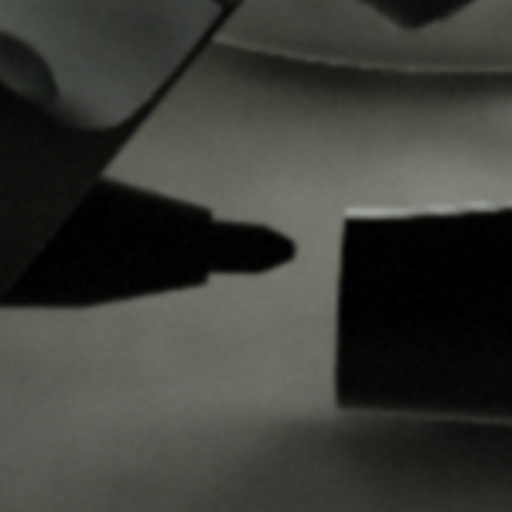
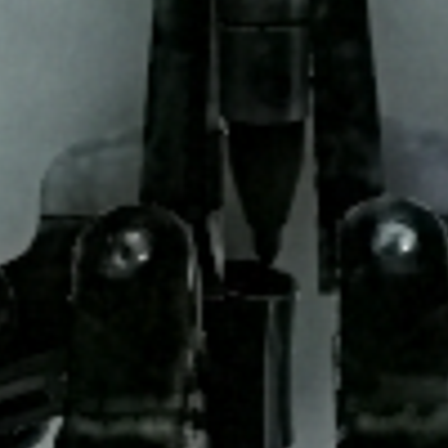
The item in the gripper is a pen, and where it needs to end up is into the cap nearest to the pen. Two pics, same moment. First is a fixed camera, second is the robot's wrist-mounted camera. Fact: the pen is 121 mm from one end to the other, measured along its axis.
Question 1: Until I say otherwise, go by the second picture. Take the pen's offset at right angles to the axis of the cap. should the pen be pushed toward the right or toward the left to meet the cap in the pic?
toward the left
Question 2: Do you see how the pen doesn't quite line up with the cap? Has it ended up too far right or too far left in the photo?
It's ended up too far right.
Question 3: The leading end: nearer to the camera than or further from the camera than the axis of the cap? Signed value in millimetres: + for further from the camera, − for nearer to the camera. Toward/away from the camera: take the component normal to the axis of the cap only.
-3.6
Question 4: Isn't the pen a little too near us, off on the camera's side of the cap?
Yes
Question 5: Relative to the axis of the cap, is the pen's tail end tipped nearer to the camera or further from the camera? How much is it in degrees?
7° nearer
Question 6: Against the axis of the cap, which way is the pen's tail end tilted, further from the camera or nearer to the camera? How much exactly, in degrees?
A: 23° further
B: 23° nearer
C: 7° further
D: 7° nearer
D
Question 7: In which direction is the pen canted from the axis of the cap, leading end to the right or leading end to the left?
right
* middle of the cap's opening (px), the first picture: (343, 309)
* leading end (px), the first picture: (296, 250)
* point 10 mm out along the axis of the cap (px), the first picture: (212, 305)
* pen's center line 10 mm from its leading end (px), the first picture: (164, 243)
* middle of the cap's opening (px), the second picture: (245, 277)
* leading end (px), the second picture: (267, 265)
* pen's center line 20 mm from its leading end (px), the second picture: (265, 130)
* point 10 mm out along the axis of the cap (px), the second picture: (258, 212)
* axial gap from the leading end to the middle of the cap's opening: 3.8 mm
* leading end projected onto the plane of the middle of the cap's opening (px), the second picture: (262, 289)
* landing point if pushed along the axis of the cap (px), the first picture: (345, 251)
